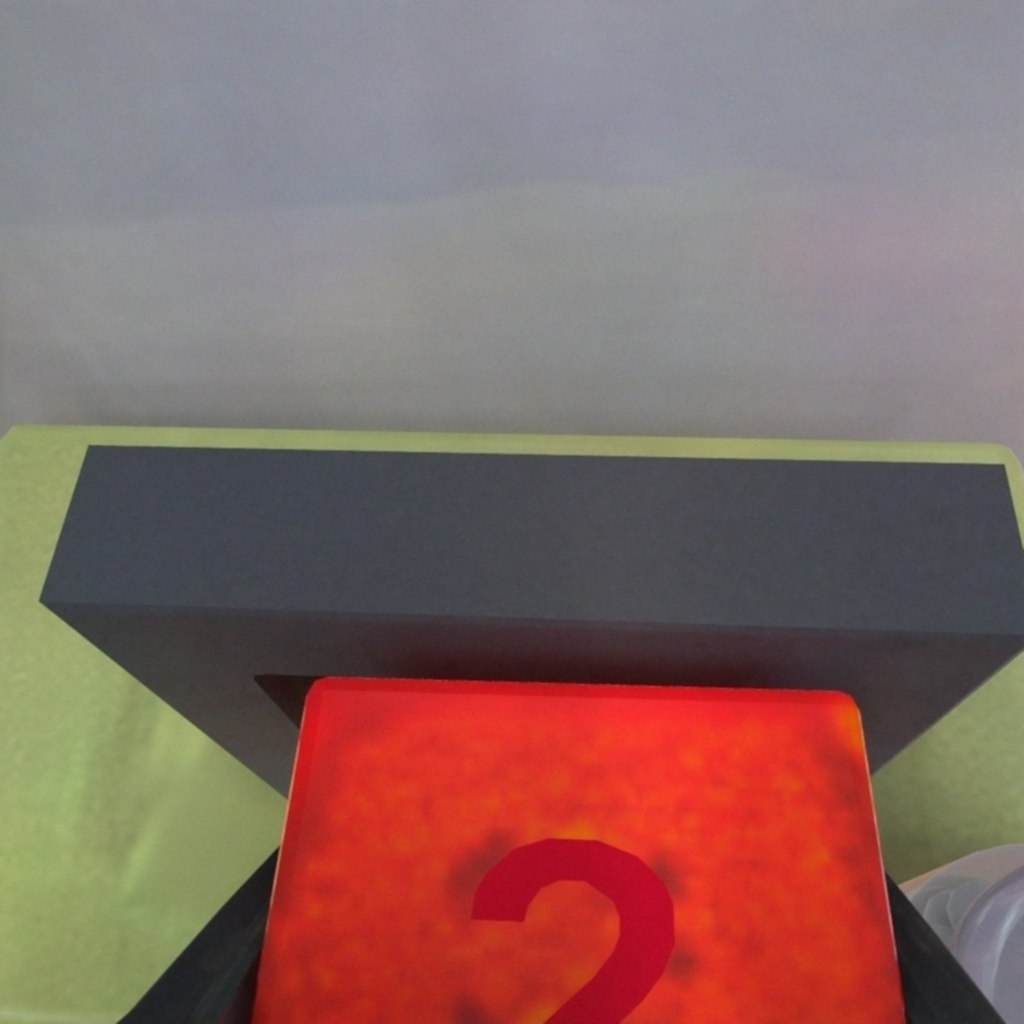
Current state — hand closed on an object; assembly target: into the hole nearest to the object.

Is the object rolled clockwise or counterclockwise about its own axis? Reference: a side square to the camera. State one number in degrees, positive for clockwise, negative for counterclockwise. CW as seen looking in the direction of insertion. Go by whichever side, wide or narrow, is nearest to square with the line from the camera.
0
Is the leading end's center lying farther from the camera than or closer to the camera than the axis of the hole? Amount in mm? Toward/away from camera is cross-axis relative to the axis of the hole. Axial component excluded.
23 mm closer
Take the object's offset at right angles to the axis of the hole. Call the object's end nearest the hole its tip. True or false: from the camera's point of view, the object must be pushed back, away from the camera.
True
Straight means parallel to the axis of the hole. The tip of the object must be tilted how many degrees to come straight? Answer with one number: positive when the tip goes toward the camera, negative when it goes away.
+4°
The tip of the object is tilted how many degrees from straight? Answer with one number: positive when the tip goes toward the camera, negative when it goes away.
-4°
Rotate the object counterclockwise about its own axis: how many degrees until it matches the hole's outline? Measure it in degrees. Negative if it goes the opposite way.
0
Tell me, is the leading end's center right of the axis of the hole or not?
Yes
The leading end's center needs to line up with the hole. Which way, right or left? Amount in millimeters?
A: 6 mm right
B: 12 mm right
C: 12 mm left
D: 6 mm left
C
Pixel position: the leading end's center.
[575, 760]
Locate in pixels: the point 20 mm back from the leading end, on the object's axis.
[573, 915]
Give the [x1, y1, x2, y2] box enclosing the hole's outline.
[247, 673, 722, 796]
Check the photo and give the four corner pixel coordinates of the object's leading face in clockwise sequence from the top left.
[309, 668], [856, 683], [760, 824], [392, 810]
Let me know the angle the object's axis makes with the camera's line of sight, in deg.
73
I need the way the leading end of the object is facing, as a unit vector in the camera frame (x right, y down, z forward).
[0.05, -0.85, 0.53]
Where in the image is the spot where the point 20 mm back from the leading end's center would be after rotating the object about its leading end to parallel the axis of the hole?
[571, 916]
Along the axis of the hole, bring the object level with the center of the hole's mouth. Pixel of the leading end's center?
[577, 708]
